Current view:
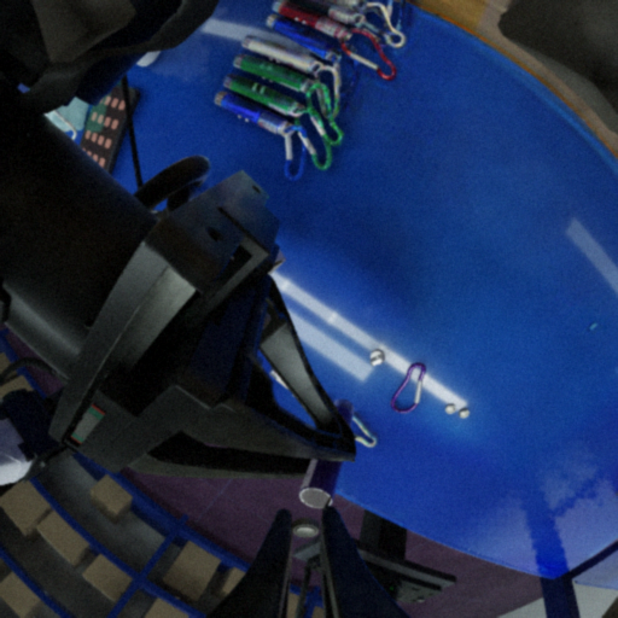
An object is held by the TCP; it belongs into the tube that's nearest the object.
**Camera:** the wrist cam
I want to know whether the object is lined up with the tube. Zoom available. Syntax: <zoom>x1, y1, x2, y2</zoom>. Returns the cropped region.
<zoom>240, 430, 370, 560</zoom>
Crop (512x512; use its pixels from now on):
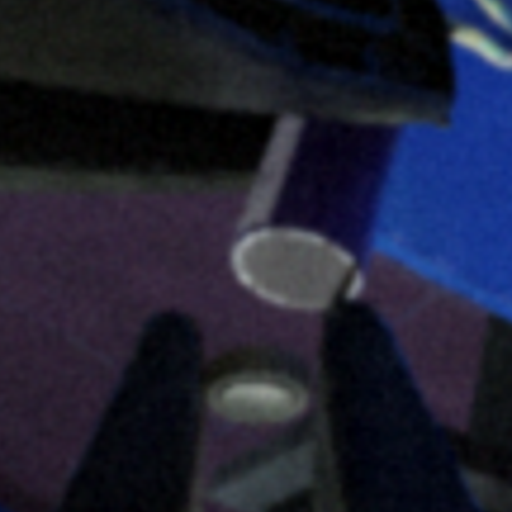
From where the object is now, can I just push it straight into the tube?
Not yet. Swing the object's back end 14° left and 4° away from the camera, pivoting on its leading end. Shift the object 1 mm away from the camera. Then push it straight in.
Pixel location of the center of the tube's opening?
(296, 270)
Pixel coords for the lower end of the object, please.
(258, 371)
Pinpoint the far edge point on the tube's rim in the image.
(286, 300)
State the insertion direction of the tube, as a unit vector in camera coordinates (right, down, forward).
[0.26, -0.29, 0.92]
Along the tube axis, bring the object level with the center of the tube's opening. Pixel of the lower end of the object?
(296, 260)
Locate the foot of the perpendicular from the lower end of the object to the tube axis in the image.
(258, 380)
